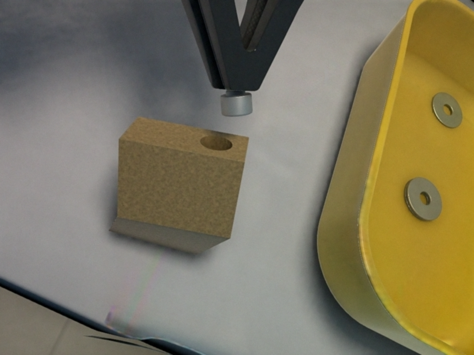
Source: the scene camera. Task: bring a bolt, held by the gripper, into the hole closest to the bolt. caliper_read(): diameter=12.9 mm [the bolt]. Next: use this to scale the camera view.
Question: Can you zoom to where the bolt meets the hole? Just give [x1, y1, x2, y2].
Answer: [160, 50, 280, 170]
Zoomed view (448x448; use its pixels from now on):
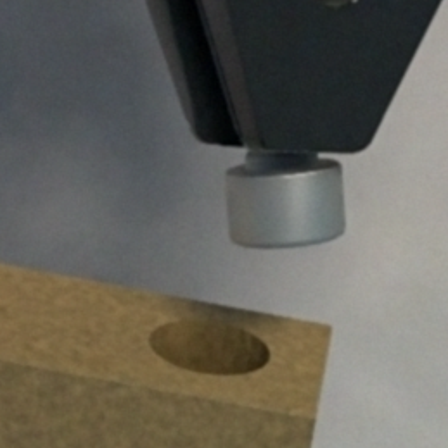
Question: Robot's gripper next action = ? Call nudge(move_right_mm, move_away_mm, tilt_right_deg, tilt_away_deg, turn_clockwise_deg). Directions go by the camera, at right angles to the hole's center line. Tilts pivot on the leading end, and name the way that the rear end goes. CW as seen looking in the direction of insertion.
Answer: nudge(-6.7, -2.7, 14, -11, 0)
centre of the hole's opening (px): (209, 346)
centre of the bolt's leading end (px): (288, 238)
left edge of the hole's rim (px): (148, 337)
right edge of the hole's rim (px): (270, 356)
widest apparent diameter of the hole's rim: 123 px
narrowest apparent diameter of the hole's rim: 53 px
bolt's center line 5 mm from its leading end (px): (284, 193)
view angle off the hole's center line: 65°
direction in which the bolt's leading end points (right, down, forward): [0.08, 0.94, 0.32]
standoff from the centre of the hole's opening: 13 mm
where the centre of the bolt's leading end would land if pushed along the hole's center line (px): (269, 346)
